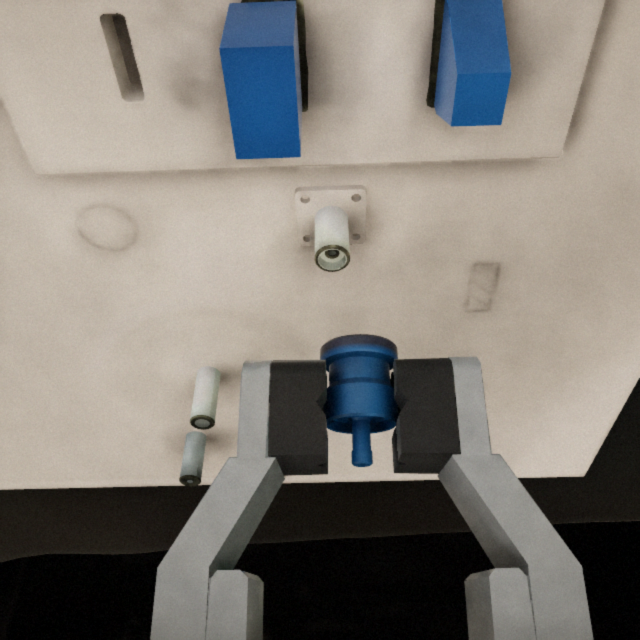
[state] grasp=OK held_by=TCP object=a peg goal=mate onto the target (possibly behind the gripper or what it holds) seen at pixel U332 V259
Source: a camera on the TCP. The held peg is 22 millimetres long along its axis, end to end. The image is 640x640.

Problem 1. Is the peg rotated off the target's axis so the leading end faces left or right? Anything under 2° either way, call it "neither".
neither
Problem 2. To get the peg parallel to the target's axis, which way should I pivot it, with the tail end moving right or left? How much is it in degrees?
Right, 1°
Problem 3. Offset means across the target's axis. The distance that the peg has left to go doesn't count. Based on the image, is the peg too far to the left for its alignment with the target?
No
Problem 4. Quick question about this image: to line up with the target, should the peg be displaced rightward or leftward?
It should be displaced leftward.
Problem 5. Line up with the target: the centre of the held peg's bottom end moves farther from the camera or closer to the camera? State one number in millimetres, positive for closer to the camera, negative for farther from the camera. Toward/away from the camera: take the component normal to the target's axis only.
-9
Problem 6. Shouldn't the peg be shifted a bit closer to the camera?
No
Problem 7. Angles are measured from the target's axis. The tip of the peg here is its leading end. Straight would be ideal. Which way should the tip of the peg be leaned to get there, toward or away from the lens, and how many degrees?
Away from the lens, 18°
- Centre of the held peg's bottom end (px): (358, 348)
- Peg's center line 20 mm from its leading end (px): (361, 453)
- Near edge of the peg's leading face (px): (358, 333)
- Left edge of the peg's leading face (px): (320, 349)
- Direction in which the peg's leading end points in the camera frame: [0.00, -0.91, 0.41]
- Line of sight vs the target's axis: 43°
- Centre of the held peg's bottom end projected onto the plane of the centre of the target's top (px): (351, 230)
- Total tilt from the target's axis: 18°
